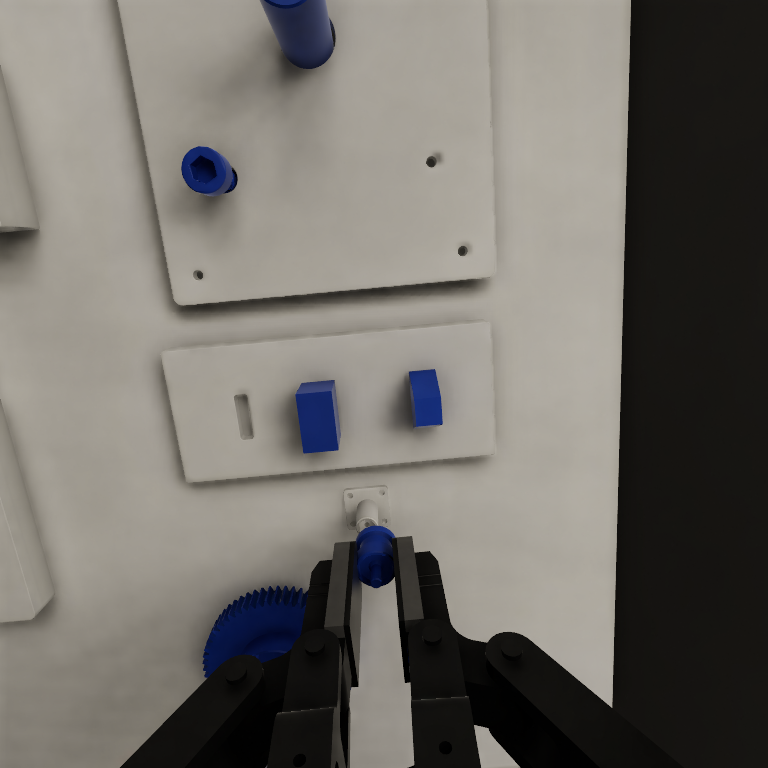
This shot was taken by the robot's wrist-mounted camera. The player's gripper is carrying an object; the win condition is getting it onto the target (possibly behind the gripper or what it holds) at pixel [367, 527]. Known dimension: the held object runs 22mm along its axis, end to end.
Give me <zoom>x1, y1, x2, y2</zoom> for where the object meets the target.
<zoom>330, 490, 430, 590</zoom>
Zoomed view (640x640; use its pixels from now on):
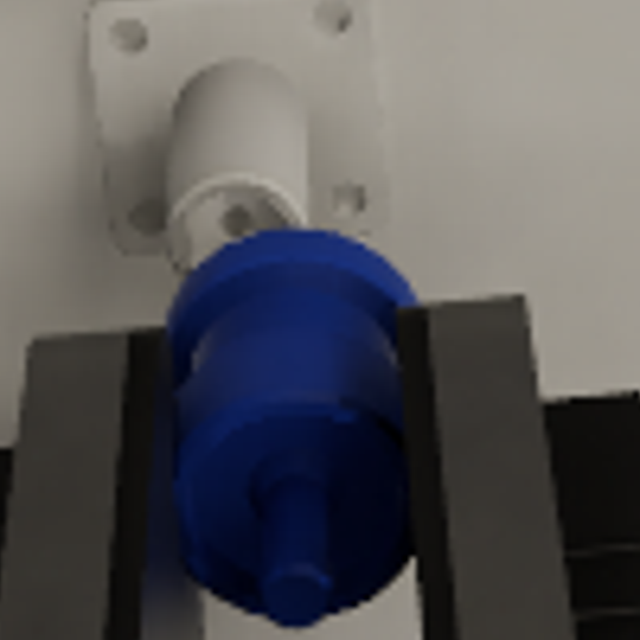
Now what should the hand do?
Shift the object 3.2 mm left. Then guide it straight on.
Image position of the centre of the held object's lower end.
(295, 341)
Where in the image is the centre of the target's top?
(237, 242)
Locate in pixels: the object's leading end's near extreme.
(294, 222)
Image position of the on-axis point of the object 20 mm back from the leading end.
(295, 568)
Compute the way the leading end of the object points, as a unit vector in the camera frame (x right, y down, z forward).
[-0.02, -0.26, 0.97]
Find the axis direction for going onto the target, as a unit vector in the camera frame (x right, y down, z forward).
[-0.02, -0.25, 0.97]
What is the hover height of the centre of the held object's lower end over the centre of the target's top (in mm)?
10.9 mm
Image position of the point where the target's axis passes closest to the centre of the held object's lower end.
(236, 344)
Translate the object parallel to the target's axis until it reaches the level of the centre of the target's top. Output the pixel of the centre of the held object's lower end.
(293, 239)
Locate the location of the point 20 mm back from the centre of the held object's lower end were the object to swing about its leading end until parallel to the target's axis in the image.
(299, 565)
